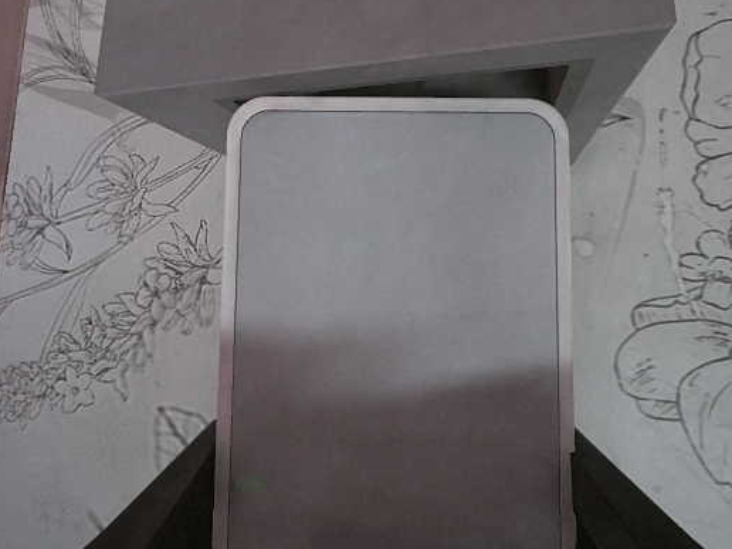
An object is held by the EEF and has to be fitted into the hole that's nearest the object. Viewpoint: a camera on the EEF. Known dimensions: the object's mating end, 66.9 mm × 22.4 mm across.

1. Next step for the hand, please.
Tilt the object's rear end 5.5° to the near side, pivoting on its leading end. Roll it 14.0° counterclockwise, as seen from its rear end. Move the object 5.6 mm to the far side. Then push it straight in.

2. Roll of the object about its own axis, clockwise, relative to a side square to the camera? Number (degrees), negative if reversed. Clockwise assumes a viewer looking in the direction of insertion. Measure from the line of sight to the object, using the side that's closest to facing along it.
1.5

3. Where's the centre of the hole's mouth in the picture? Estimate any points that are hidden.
[396, 109]

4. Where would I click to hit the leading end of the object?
[396, 112]

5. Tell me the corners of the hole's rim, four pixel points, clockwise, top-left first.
[231, 100], [570, 64], [550, 118], [286, 138]

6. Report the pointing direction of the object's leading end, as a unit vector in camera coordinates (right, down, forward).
[0.01, -1.00, 0.07]

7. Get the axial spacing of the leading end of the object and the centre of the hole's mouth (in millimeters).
3.1

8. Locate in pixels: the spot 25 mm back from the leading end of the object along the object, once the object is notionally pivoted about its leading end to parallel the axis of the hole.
[395, 224]

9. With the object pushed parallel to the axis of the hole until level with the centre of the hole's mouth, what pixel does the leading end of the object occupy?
[396, 99]

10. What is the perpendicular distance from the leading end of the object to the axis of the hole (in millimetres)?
5.6
